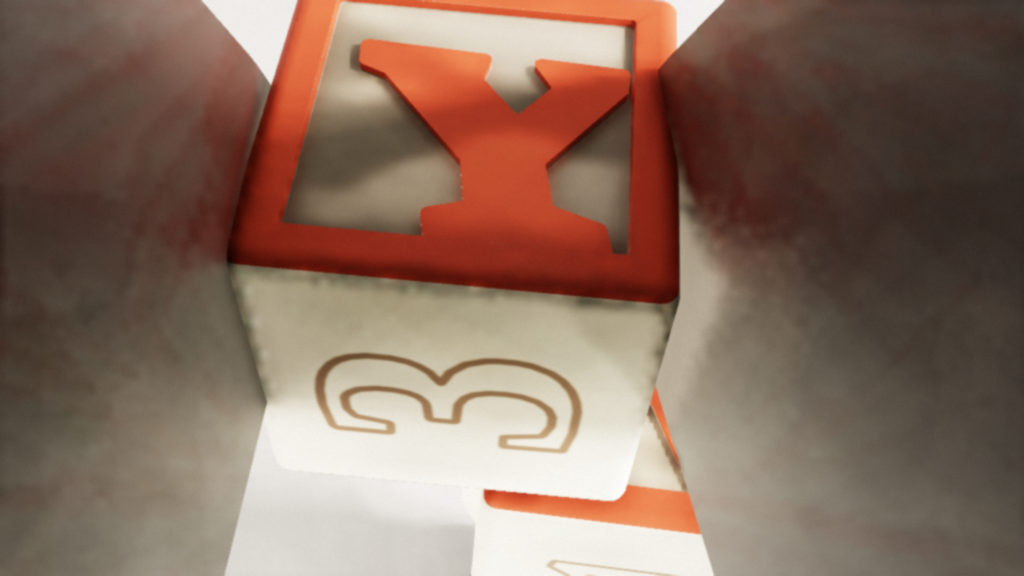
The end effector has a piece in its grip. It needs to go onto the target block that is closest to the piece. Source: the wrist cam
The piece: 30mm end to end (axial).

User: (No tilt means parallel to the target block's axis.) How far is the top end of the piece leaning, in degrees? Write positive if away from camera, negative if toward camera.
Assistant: +7°

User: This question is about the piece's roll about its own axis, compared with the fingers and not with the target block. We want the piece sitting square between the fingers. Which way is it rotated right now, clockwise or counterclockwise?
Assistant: Right now it's rotated clockwise, by 7°.

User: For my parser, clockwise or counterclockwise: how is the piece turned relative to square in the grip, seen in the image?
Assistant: clockwise

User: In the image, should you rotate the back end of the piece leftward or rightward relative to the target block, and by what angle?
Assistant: Rightward, 2°

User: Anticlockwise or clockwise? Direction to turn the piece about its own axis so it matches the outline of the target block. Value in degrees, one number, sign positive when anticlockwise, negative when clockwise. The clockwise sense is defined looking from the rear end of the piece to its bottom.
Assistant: -2

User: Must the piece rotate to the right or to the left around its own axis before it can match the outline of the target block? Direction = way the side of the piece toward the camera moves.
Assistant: Left

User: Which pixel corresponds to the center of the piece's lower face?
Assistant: [467, 344]

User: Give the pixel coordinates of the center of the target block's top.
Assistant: [659, 374]

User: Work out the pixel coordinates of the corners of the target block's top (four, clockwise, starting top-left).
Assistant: [519, 220], [815, 260], [821, 552], [479, 506]

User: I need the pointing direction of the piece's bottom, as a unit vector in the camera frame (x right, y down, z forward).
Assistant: [-0.04, 0.59, 0.81]

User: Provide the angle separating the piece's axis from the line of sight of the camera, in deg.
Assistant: 33°

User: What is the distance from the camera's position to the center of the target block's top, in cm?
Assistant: 10.5 cm

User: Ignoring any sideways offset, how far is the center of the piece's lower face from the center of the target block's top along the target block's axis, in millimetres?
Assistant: 2 mm

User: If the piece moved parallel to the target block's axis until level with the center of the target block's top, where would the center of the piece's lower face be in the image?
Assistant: [466, 354]
